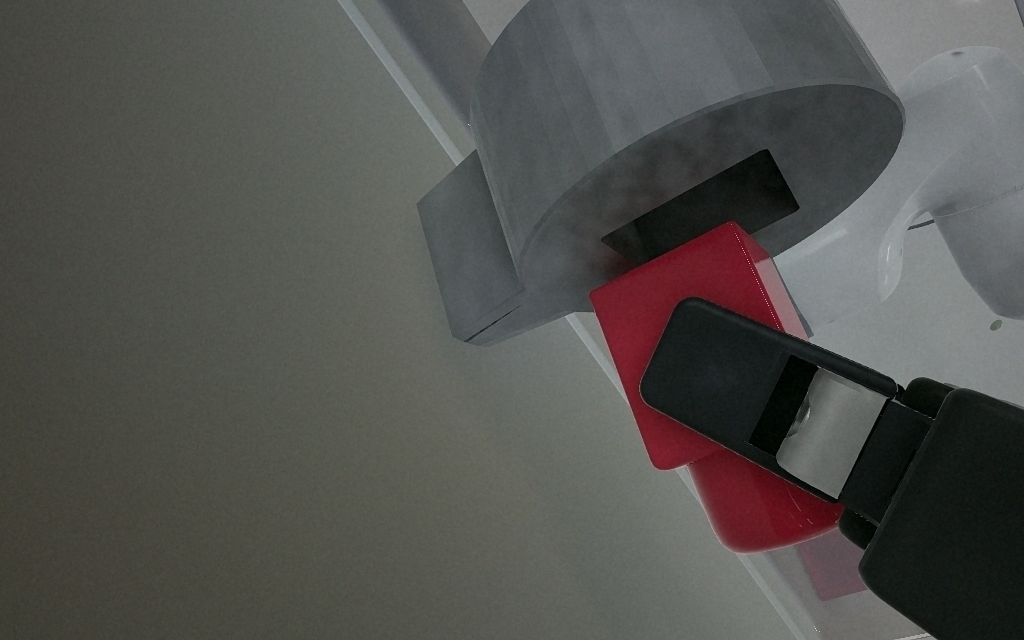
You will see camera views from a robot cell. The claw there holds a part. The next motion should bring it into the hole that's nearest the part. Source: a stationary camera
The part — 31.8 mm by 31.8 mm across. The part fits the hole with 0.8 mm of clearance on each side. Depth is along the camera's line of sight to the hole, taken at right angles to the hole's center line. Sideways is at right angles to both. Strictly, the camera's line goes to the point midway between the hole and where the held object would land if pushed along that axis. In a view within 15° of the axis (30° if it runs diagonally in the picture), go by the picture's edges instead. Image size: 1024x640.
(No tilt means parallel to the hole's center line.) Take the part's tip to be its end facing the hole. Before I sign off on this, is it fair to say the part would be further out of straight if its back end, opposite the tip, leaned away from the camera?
Yes
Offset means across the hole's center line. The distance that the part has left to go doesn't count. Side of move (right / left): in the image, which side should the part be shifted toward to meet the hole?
Right
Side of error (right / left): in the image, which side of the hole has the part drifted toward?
Left
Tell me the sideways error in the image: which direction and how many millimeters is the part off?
Left, 8 mm
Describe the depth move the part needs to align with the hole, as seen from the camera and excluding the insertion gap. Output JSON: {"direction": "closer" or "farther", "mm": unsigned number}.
{"direction": "closer", "mm": 9}
